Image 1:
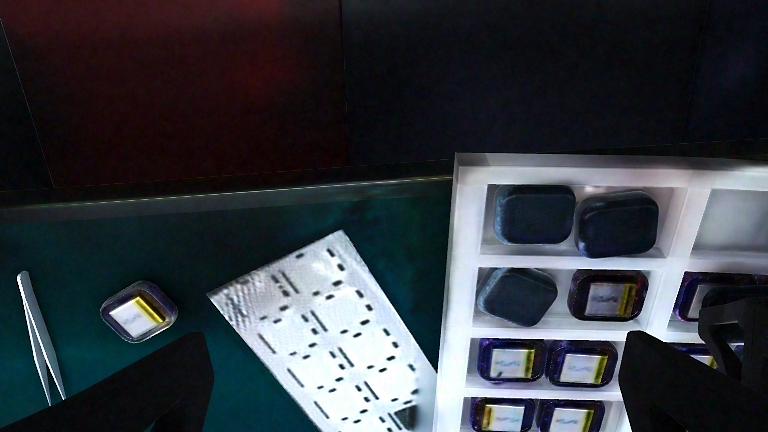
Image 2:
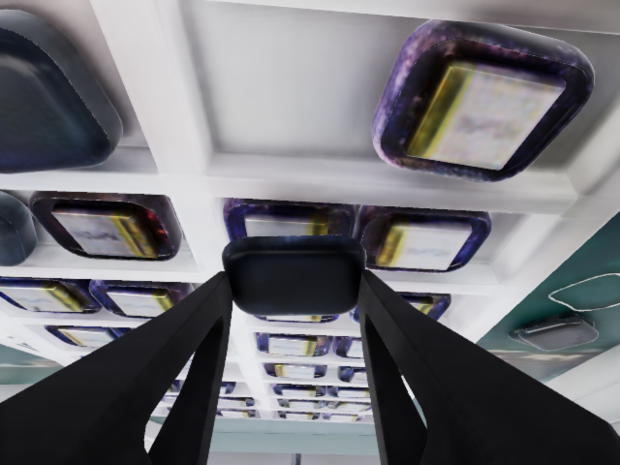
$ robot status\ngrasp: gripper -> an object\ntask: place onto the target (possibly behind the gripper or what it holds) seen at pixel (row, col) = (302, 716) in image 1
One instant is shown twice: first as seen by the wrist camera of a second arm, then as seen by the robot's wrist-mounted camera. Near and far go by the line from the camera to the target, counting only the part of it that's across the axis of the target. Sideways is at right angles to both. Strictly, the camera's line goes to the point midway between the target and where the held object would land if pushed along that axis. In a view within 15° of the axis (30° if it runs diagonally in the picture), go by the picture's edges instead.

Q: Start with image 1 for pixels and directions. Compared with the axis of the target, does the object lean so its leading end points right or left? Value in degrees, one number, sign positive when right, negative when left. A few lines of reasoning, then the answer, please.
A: Leading end at [737, 314]
10 mm back along its center line: [748, 322]
If it were straight, that would be at [747, 324]
The difference has a component of 2.7 px right
At about 1.83 px/mm, that's 2.7 / 1.83 = 1.5 mm
Its rear end leans asin(1.5 / 10) = 9° that way, so its leading end points left
So: -9
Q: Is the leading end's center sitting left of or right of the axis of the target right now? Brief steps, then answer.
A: Leading end at [737, 314], target at [716, 302]
Gap along the axis ≈ 15.7 mm
Pushed straight on, it lands at [723, 299]
Its miss has a component of 8.4 px right
Scale that way ≈ 1.69 px/mm
Offset = 8.4 / 1.69 = 5.0 mm
So: Right
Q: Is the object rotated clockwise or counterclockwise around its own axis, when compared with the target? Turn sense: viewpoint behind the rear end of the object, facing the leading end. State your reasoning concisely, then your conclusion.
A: Across its leading end, its midline runs from [733, 342] to [742, 285]
Matched to the target, that would run from [731, 342] to [744, 285]
So it's rolled about 4° counterclockwise
So: Counterclockwise
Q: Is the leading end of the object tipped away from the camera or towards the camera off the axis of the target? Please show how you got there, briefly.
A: Leading end at [737, 314]
10 mm back along its center line: [748, 322]
If it were straight, that would be at [747, 324]
The difference has a component of 1.4 px towards the camera
At about 1.29 px/mm, that's 1.4 / 1.29 = 1.1 mm
Its rear end leans asin(1.1 / 10) = 6° that way, so its leading end points away from the camera
So: Away
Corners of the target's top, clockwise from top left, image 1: [699, 284], [745, 286], [732, 320], [687, 319]
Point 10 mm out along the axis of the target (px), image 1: [724, 312]
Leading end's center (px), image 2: [295, 277]
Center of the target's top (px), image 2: [286, 244]
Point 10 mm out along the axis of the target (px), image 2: [284, 267]
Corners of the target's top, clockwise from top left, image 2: [243, 219], [328, 223], [323, 265], [251, 262]
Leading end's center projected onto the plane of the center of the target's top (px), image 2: [297, 240]
